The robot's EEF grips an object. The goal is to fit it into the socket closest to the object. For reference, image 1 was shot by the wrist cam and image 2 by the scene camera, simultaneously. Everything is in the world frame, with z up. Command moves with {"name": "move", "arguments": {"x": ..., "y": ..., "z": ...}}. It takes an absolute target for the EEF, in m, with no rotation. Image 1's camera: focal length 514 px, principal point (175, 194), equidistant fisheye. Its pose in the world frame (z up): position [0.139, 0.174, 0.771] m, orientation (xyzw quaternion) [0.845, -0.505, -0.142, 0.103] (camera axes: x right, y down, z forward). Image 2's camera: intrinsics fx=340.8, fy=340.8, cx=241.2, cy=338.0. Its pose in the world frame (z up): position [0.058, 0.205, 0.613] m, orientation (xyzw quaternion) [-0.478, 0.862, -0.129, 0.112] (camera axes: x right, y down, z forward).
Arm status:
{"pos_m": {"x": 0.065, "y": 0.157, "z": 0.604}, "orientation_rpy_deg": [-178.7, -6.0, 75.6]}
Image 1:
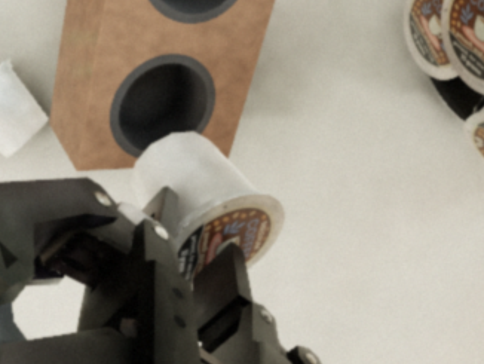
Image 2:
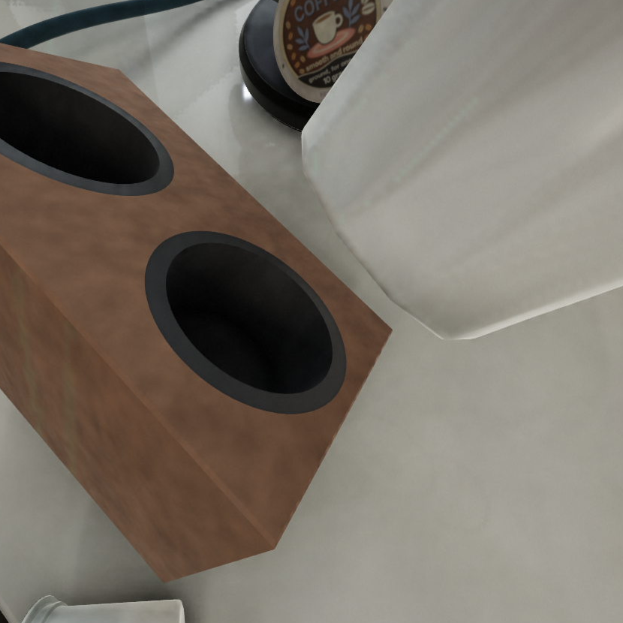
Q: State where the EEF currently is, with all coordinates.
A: {"x": 0.065, "y": 0.157, "z": 0.604}

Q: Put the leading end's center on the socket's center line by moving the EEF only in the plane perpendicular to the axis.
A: {"name": "move", "arguments": {"x": 0.078, "y": 0.151, "z": 0.599}}

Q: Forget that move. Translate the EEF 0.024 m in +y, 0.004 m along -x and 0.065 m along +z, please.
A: {"name": "move", "arguments": {"x": 0.061, "y": 0.181, "z": 0.669}}
